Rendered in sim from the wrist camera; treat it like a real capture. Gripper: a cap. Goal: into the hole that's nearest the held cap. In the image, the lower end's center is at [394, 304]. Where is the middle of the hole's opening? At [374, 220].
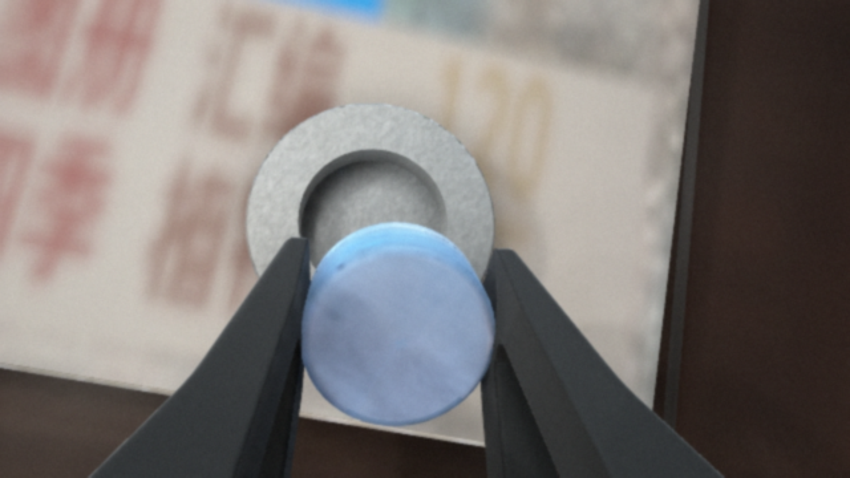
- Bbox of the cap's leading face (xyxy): [307, 221, 479, 381]
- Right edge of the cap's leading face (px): [478, 306]
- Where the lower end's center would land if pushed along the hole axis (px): [382, 311]
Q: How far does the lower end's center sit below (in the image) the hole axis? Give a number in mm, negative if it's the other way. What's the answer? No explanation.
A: 22
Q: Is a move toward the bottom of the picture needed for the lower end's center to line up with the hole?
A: No
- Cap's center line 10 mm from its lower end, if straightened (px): [400, 301]
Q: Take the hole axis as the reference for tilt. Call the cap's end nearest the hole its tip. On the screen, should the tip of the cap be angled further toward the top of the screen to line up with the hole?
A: No
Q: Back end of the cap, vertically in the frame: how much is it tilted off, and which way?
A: 24.5°, down
